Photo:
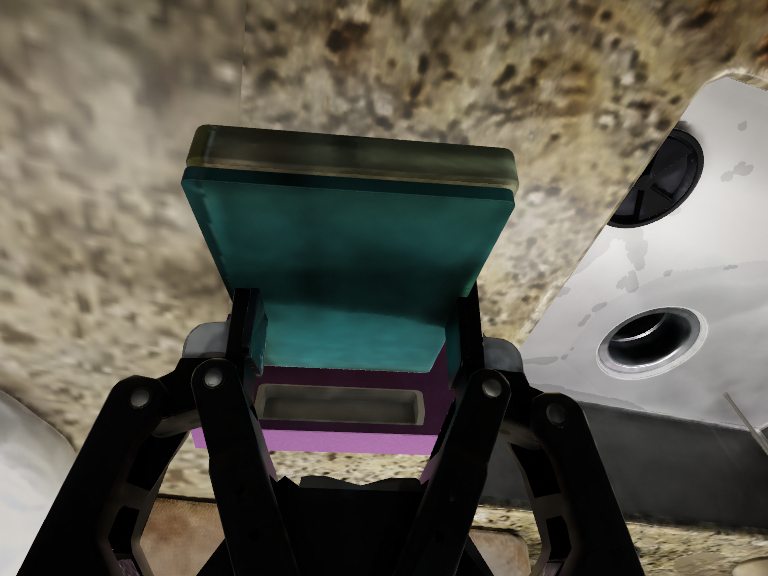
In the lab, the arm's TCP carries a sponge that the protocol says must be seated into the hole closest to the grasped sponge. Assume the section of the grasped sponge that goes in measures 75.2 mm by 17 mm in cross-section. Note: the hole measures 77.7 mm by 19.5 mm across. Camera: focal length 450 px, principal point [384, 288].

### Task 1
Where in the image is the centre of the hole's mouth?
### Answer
[341, 404]

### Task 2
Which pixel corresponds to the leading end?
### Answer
[347, 352]

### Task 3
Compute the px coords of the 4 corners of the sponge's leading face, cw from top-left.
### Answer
[266, 331], [429, 339], [430, 373], [260, 366]

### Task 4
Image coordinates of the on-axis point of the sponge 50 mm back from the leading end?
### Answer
[350, 299]

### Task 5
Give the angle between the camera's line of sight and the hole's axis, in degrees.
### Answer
36°

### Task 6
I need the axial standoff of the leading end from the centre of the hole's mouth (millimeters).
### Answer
38 mm

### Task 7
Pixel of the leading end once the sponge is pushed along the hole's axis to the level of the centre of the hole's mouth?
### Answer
[343, 403]

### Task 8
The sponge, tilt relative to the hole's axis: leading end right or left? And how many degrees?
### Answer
right, 1°

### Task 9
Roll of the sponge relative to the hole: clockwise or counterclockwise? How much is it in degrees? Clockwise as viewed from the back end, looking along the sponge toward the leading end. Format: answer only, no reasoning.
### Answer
clockwise, 1°

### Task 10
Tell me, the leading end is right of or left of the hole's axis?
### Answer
right

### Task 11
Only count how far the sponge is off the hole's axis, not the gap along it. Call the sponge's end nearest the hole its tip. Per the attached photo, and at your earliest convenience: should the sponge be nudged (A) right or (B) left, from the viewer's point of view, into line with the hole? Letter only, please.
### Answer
B

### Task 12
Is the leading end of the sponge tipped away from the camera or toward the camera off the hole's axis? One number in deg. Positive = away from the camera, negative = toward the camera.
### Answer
20

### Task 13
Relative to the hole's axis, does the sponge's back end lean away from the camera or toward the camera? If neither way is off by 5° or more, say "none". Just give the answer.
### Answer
toward
